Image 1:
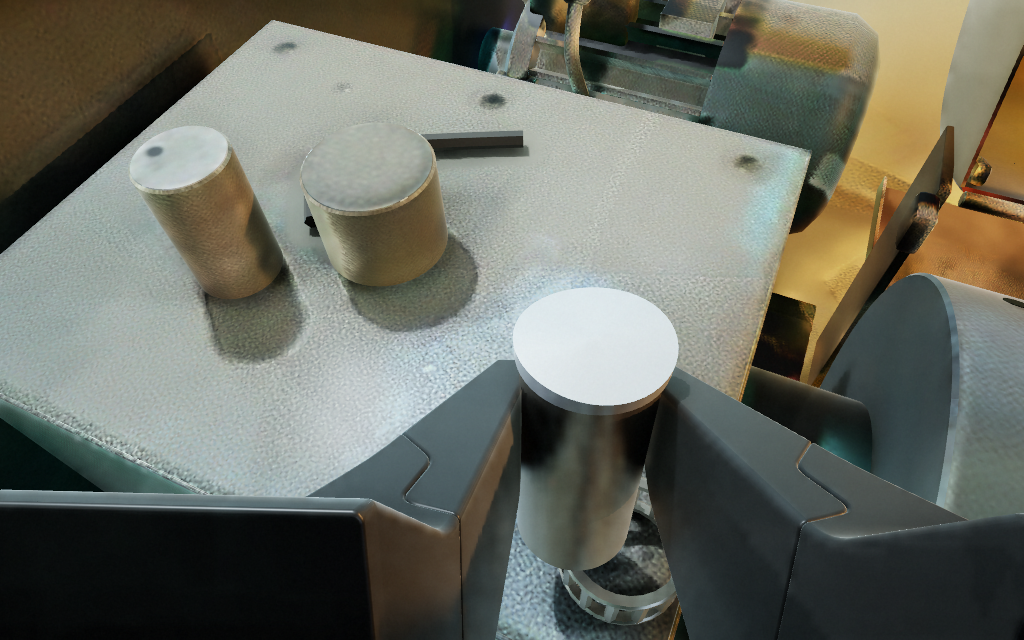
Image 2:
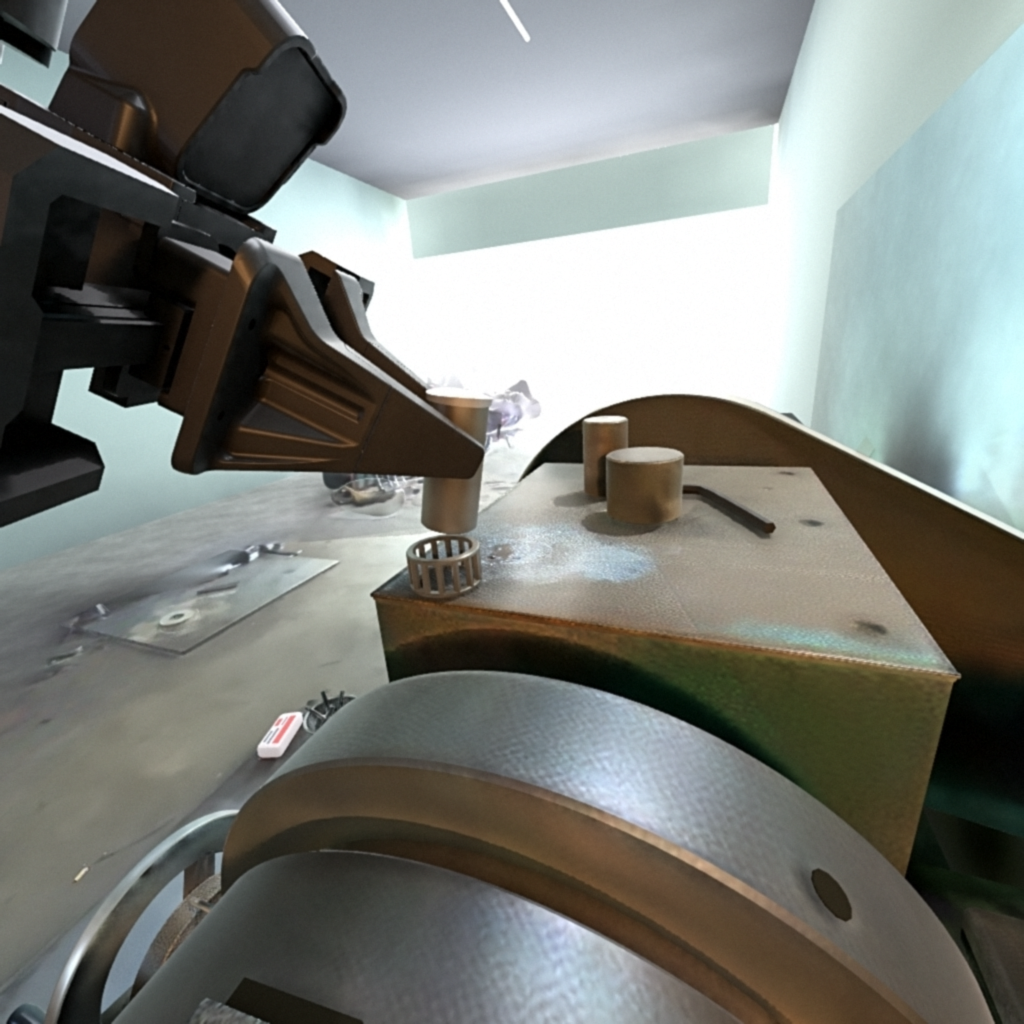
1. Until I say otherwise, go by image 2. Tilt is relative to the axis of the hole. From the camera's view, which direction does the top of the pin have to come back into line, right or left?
Left
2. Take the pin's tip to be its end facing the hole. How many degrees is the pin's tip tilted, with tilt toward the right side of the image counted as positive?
-10°
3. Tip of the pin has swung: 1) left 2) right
1
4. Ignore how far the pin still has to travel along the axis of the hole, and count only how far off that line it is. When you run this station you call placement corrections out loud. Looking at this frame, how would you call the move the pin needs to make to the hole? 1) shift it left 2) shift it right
1
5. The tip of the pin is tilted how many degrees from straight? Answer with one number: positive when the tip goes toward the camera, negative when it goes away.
-3°
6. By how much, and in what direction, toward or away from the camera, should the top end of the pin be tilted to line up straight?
3° away from the camera
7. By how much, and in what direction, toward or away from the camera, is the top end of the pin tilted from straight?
3° toward the camera
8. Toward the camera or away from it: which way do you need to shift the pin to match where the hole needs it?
Toward
